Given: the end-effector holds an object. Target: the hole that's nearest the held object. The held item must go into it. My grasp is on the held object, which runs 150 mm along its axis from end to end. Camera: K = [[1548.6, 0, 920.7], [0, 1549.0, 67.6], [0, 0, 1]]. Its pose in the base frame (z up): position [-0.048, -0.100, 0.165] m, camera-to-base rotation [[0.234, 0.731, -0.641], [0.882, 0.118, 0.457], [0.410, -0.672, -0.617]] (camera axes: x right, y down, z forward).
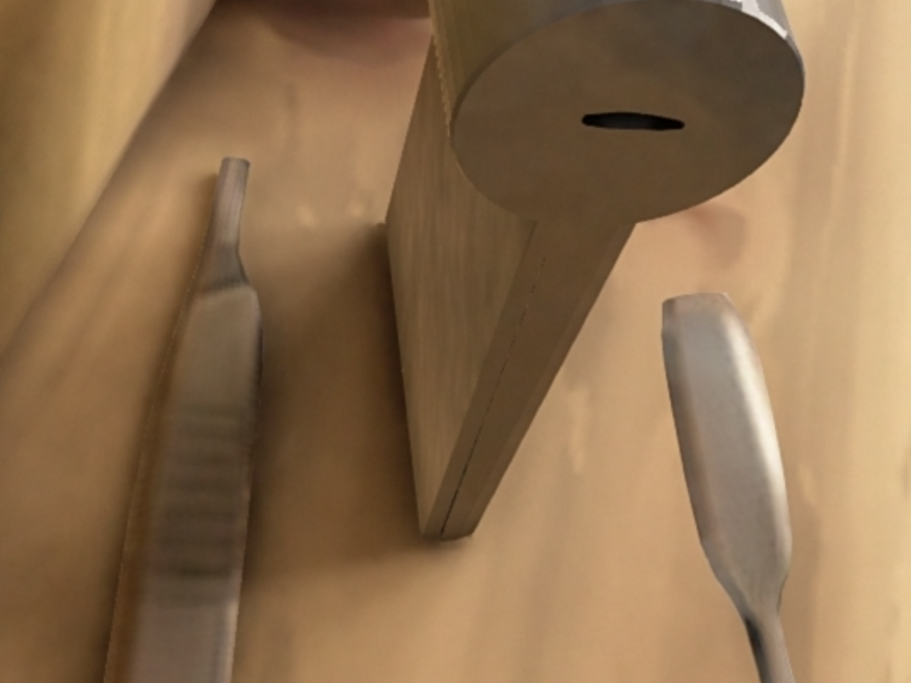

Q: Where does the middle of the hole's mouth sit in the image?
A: [634, 121]
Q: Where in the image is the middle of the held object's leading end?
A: [695, 293]
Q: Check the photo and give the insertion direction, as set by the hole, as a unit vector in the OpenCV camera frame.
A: [-0.30, -0.74, 0.61]
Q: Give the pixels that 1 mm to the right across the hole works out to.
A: 12.2
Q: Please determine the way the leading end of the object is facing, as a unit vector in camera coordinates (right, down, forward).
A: [-0.29, -0.74, 0.60]
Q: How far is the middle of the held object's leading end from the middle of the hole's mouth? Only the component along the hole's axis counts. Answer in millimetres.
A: 15 mm
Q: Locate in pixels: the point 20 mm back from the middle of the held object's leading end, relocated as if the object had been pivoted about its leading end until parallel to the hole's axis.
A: [754, 523]
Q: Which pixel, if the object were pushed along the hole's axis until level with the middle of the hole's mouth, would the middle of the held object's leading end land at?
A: [659, 150]
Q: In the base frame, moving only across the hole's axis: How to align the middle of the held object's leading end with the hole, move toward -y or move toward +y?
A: -y
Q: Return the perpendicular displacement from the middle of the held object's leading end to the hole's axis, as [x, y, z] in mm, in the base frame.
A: [0.2, -3.3, 3.6]
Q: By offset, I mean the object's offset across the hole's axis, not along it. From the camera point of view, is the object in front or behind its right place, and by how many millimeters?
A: Behind, 5 mm
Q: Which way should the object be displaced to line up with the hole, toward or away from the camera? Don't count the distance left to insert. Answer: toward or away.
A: toward
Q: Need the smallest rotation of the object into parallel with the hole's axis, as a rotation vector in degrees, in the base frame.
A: [0, 0, 0]
